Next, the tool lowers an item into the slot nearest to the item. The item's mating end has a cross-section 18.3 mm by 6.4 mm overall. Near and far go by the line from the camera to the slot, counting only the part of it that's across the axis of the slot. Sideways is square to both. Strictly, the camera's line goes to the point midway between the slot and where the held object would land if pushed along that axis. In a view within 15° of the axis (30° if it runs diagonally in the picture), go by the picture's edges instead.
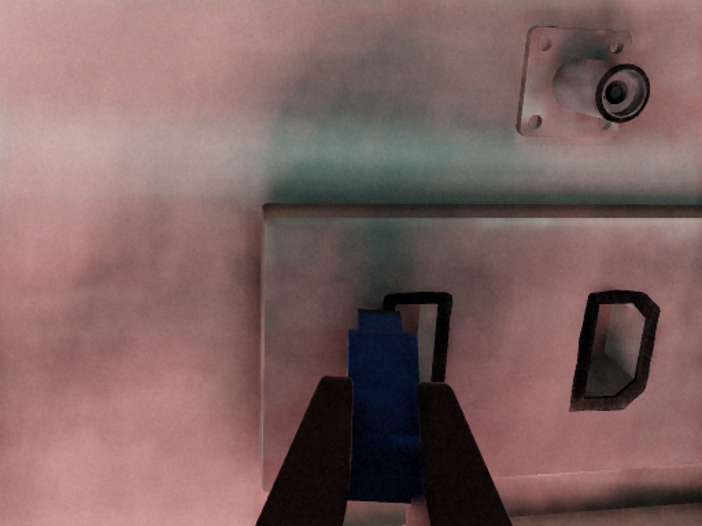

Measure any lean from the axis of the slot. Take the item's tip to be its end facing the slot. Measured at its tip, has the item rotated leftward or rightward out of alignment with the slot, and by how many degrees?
Rightward, 9.2°
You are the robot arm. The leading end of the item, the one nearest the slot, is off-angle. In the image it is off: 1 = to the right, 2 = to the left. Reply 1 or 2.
1
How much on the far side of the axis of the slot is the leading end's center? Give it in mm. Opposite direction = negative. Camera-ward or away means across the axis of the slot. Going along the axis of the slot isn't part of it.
-6.5
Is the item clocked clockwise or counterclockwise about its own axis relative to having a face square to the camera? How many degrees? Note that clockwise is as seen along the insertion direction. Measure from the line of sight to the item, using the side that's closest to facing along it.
Clockwise, 7.2°
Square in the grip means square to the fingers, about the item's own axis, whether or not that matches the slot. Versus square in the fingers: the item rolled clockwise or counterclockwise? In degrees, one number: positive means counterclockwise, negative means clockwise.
0.5
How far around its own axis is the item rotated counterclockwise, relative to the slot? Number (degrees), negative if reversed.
-0.6
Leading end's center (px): (375, 364)
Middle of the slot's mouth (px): (412, 357)
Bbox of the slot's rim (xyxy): [387, 303, 439, 410]
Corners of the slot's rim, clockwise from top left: (394, 304), (439, 303), (430, 408), (387, 410)
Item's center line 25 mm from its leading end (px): (381, 459)
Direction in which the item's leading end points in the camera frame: [0.00, -0.34, 0.94]
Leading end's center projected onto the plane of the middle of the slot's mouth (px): (365, 343)
